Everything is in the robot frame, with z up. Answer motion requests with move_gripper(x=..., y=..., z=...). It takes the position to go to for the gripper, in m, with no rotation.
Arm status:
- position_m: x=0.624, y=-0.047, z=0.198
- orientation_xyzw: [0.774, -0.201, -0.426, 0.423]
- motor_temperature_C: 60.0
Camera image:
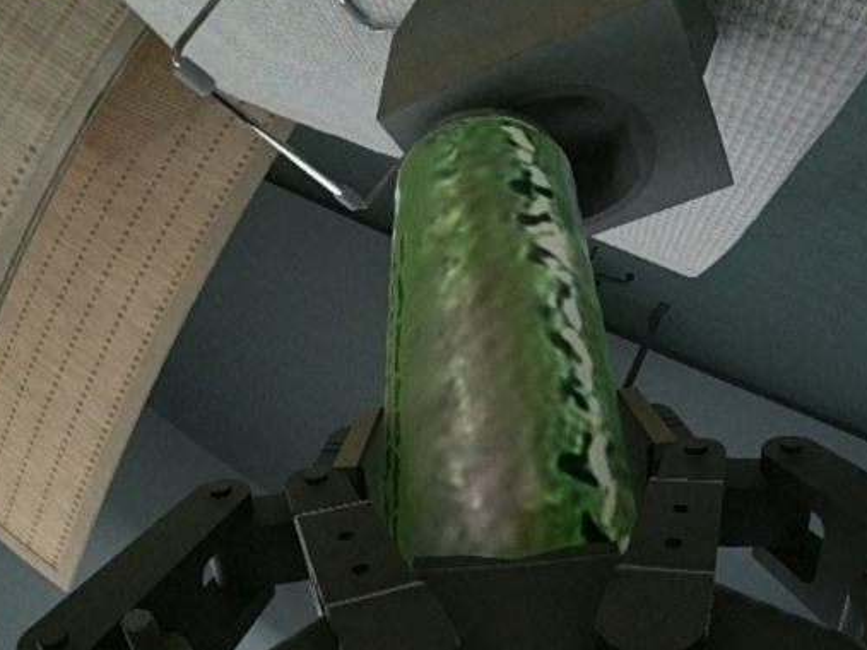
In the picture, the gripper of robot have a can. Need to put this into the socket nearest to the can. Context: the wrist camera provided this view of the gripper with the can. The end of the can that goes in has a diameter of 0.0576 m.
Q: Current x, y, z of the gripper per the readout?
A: x=0.624, y=-0.047, z=0.198
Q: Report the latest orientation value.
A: [0.774, -0.201, -0.426, 0.423]
